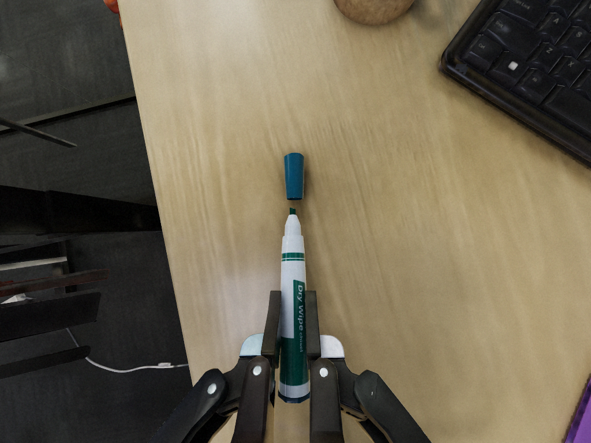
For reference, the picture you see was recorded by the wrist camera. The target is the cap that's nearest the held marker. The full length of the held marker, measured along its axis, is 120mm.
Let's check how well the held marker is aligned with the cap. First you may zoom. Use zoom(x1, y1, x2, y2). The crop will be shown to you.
zoom(230, 170, 330, 270)
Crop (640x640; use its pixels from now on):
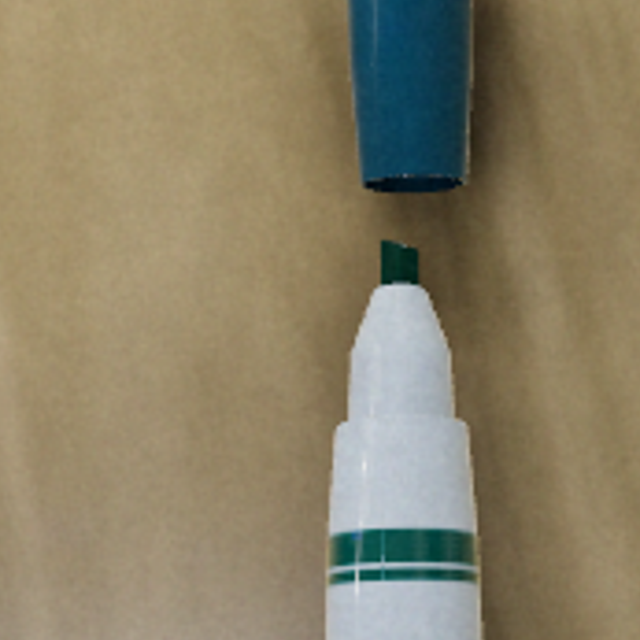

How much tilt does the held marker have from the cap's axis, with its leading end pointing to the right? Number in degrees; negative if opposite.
1

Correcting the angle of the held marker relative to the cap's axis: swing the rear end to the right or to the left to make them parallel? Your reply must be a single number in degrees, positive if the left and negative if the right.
-1

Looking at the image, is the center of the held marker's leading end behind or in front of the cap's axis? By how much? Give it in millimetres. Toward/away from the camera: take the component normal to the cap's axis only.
Hard to tell from this view: somewhere between 15.0 mm in front and 3.0 mm in front. A closer look or another angle would help.

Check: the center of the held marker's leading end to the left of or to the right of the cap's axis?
left

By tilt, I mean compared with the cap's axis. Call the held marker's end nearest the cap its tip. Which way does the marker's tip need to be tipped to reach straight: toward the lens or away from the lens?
Toward the lens, by 15°.

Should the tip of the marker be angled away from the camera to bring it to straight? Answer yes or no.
no

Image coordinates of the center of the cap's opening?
(413, 184)

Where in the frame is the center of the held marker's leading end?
(395, 237)

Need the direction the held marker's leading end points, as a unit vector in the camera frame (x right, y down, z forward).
[-0.01, -0.95, 0.30]

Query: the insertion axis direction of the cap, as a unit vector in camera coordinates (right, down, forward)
[-0.03, -1.00, 0.05]

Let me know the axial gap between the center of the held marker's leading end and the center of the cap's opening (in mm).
7.4

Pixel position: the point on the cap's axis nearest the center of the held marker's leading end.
(415, 241)

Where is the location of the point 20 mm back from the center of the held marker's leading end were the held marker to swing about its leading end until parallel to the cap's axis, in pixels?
(399, 397)

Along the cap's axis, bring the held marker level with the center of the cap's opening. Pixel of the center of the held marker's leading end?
(394, 178)
